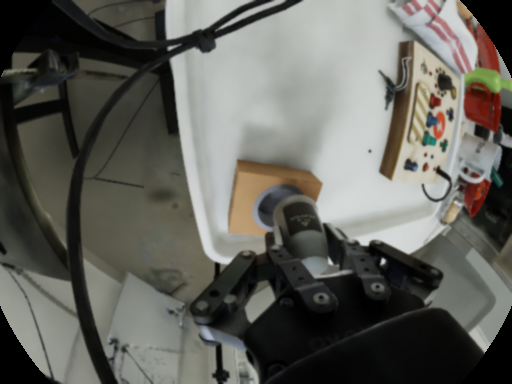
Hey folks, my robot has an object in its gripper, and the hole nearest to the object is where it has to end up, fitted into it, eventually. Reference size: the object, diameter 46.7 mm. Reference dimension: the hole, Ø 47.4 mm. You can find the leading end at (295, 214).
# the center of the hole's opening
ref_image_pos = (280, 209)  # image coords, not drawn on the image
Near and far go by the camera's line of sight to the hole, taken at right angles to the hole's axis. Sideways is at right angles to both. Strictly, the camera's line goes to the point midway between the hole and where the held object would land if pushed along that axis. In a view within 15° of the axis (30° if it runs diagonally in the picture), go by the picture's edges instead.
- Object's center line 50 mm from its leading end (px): (305, 249)
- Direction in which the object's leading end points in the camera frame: [0.00, -0.48, 0.88]
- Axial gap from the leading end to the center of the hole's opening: 10 mm
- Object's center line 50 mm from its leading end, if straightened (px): (313, 248)
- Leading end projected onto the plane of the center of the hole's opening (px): (292, 209)
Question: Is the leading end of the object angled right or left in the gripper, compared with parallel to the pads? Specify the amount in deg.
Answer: Left, 0.4°
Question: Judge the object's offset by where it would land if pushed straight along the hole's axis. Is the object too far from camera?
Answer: Yes
